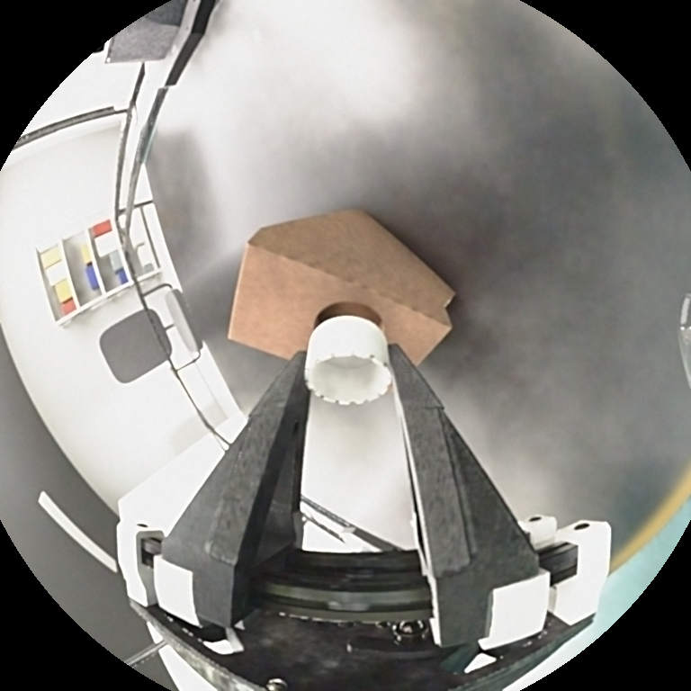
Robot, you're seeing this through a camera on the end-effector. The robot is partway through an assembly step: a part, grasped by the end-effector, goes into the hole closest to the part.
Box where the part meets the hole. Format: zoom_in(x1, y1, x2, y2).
zoom_in(250, 230, 420, 400)
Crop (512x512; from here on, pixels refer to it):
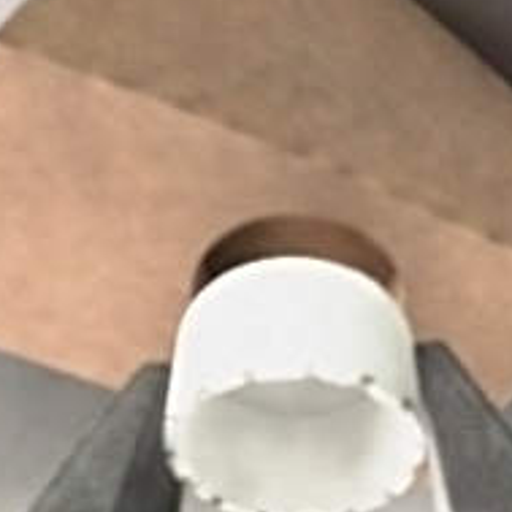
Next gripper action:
Tilt the part's rear end 2.6° toward the camera, pivoting on its leading end. Move the part 3.8 mm away from the camera. Then slide it straight in.
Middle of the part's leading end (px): [297, 341]
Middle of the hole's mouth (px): [296, 301]
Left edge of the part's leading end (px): [185, 336]
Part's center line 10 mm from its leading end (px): [295, 400]
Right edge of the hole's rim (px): [402, 308]
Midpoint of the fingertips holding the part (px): [292, 358]
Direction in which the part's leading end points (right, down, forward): [0.02, -0.73, 0.69]
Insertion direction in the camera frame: [0.05, -0.69, 0.72]
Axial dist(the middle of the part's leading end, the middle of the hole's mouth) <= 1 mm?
No
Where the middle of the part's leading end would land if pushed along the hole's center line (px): [301, 281]
